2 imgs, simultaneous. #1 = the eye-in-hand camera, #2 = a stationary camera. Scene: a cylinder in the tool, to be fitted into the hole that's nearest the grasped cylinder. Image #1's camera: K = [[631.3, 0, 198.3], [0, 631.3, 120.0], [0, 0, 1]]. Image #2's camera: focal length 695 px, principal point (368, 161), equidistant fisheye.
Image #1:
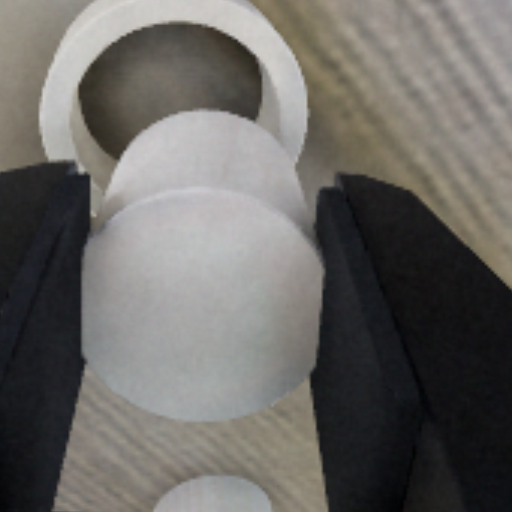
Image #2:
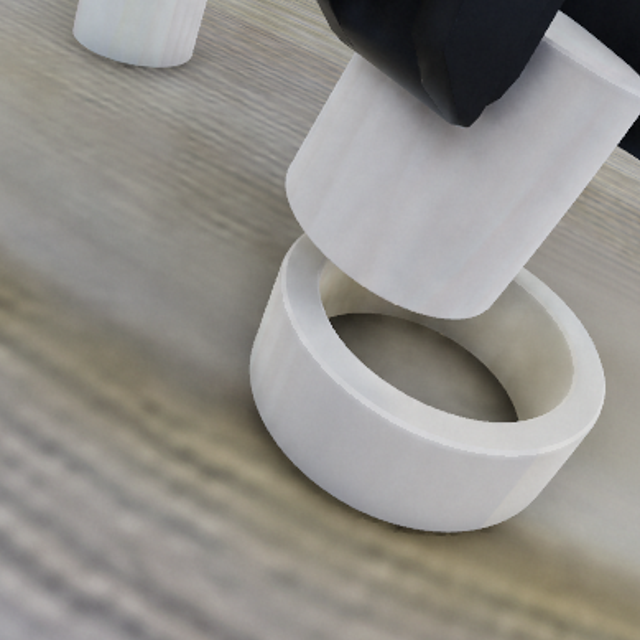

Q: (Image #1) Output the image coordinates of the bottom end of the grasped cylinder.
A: (205, 200)
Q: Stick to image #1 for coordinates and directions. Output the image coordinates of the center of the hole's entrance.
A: (177, 126)
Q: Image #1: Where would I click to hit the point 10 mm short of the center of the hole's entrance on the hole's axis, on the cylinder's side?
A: (181, 153)
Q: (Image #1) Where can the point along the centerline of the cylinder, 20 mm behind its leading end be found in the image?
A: (202, 264)
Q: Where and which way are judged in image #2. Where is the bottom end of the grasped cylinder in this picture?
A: (394, 229)
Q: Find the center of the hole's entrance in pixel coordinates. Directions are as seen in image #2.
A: (453, 314)
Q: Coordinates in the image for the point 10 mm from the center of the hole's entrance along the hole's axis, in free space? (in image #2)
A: (489, 247)
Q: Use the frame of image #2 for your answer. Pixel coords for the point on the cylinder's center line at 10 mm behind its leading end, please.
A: (439, 164)
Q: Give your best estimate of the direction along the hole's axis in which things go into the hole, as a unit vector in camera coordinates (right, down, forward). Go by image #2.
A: [-0.34, 0.85, 0.41]
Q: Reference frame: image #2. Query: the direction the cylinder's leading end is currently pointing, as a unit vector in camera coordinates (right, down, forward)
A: [-0.49, 0.77, 0.41]
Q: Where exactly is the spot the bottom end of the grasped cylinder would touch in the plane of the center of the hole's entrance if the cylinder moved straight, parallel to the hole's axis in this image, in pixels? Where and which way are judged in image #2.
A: (381, 260)
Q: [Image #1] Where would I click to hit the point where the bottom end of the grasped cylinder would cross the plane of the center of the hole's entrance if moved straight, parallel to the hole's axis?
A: (202, 185)
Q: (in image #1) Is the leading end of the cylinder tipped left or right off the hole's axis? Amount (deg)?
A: 6° right
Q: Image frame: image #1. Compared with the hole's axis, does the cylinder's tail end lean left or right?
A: Left
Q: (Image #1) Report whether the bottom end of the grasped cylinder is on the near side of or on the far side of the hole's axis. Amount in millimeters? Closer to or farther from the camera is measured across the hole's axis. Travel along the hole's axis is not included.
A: 11 mm to the far side
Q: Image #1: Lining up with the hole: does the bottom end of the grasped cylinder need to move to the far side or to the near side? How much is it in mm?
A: 11 mm to the near side
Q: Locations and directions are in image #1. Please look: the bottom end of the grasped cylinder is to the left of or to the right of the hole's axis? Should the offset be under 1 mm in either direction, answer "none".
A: Right
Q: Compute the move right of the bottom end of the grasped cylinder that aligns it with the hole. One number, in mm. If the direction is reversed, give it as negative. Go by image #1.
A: -2
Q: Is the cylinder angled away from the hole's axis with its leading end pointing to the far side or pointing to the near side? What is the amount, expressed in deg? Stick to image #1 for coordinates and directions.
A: 7° to the far side
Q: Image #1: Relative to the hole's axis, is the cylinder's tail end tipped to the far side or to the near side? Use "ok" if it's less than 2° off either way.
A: Near side
